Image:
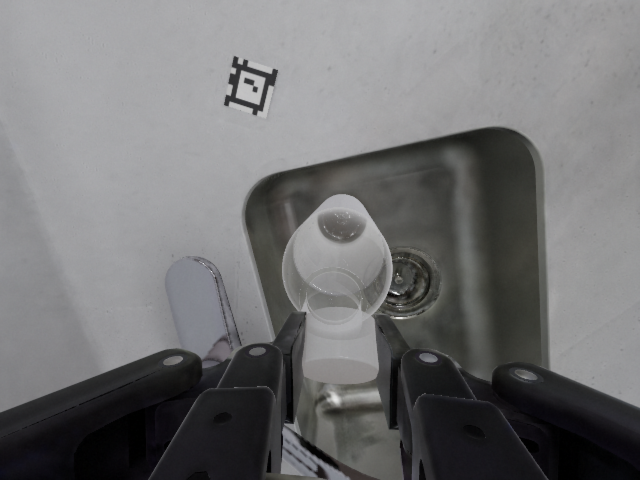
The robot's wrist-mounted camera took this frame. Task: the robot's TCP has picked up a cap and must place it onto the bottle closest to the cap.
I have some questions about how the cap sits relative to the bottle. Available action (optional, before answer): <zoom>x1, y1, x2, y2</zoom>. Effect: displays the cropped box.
<zoom>250, 260, 400, 410</zoom>
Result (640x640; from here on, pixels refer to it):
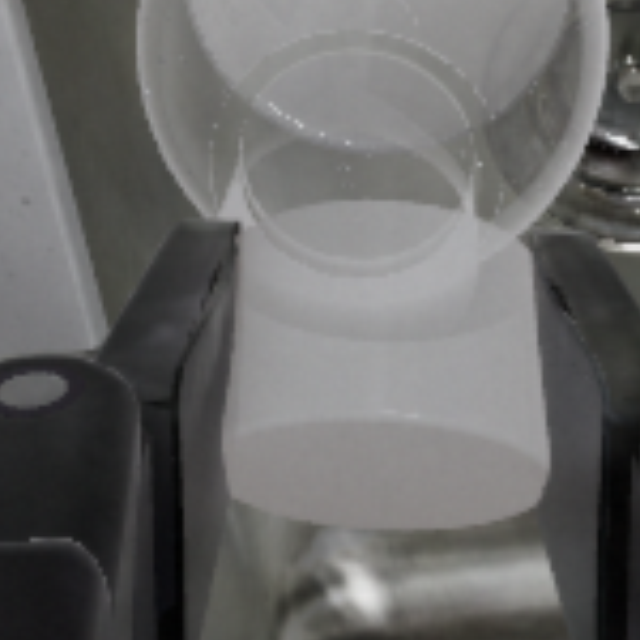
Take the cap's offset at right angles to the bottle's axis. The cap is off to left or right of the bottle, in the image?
Right
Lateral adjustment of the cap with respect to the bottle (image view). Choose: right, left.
Left
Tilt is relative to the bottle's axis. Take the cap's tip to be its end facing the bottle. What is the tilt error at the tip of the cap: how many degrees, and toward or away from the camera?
34.1° toward the camera
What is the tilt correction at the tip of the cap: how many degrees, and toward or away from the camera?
34.1° away from the camera
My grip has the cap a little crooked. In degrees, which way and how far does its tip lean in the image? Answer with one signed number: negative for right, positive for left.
2.7°
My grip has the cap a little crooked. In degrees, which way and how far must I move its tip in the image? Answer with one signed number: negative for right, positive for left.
-2.7°
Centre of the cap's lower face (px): (379, 278)
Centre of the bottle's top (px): (354, 175)
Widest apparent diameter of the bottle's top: 298 px
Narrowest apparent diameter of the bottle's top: 271 px
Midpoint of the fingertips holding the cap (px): (377, 322)
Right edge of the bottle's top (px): (504, 189)
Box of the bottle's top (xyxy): [208, 33, 505, 308]
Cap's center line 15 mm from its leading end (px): (377, 447)
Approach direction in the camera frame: [0.09, -0.23, 0.97]
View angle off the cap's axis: 65.0°
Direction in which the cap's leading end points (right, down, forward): [0.06, -0.73, 0.68]
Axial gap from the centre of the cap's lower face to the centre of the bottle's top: 21.0 mm
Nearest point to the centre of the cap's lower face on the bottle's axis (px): (344, 275)
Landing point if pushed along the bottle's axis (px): (383, 177)
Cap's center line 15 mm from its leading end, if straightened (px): (374, 377)
